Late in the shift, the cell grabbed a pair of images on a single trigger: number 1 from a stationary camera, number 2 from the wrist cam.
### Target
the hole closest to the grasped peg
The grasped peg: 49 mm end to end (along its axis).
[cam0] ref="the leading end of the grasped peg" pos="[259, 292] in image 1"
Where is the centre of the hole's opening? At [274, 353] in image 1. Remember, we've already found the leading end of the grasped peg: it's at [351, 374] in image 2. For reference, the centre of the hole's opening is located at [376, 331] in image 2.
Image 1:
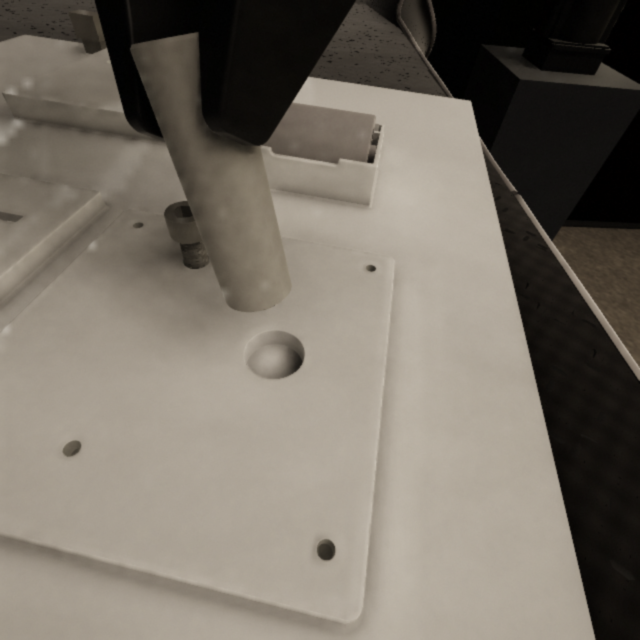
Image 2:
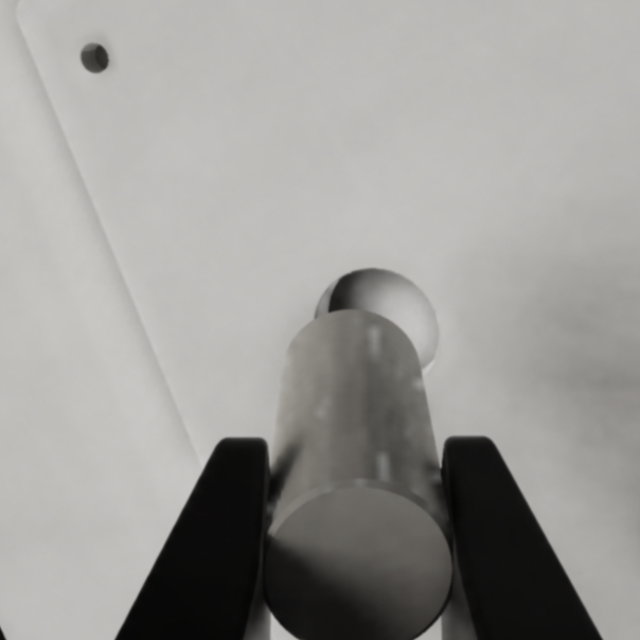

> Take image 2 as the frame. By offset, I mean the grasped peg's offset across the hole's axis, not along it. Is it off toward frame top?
Yes
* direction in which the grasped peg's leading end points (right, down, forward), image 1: [0.14, 0.76, 0.63]
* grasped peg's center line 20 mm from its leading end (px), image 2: [354, 438]
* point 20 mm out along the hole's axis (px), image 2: [337, 375]
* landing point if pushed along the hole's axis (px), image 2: [396, 321]

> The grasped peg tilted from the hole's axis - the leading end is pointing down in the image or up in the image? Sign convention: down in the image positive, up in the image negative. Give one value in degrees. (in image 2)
-1.6

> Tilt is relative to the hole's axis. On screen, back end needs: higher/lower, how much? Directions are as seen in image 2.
Higher, 1.6°
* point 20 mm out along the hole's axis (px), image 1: [272, 305]

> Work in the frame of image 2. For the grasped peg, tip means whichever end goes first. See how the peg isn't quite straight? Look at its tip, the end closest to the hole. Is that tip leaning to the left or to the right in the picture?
Left

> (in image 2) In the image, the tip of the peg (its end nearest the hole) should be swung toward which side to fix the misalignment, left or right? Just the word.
right

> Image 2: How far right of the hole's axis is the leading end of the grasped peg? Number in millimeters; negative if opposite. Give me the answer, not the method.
2.8

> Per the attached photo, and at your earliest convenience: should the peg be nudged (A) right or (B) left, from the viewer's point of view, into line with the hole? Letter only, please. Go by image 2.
B
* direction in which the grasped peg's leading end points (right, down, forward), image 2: [-0.09, -0.37, 0.92]
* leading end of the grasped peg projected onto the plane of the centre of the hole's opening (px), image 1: [263, 352]
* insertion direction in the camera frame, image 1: [-0.07, 0.66, 0.75]
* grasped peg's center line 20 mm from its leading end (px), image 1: [235, 213]
